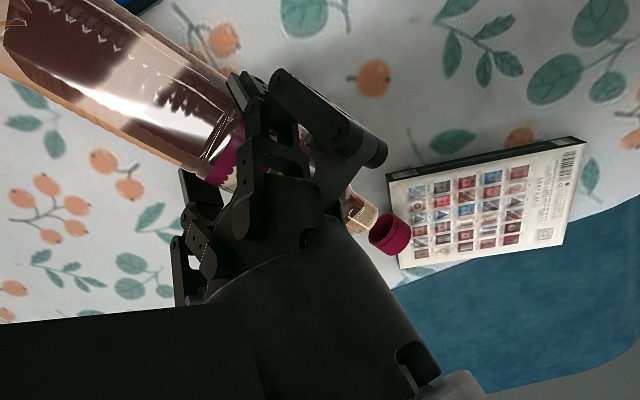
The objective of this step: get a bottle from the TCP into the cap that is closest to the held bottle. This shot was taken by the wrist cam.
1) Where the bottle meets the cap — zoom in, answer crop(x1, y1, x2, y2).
crop(320, 160, 420, 260)
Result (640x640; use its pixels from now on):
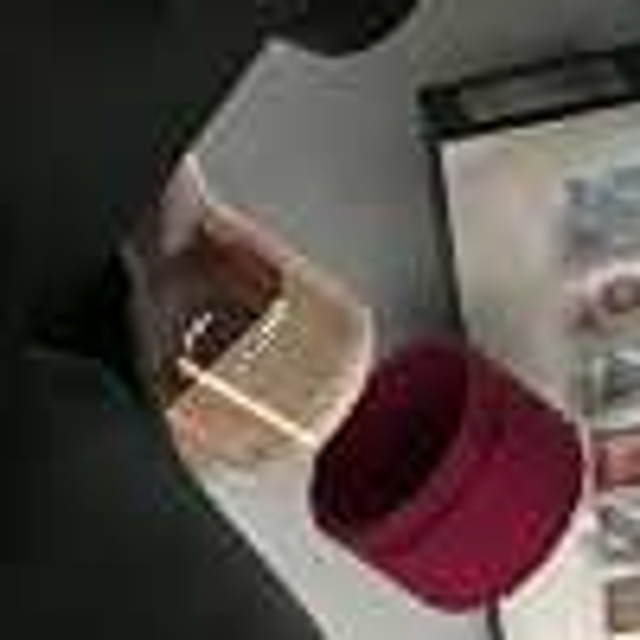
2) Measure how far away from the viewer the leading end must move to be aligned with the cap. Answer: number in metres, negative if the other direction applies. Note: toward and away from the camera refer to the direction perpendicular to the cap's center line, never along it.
-0.0086
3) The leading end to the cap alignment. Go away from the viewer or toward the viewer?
Toward
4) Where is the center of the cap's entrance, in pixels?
(392,435)
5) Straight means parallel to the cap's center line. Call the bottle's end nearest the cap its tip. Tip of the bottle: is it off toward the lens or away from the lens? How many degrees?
Away from the lens, 8°
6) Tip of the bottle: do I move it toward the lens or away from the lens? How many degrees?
Toward the lens, 8°
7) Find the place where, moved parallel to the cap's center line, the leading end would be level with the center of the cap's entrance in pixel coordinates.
(362,420)
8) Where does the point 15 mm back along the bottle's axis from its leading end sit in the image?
(216,328)
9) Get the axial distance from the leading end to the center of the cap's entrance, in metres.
0.0107 m
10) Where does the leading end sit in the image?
(301,378)
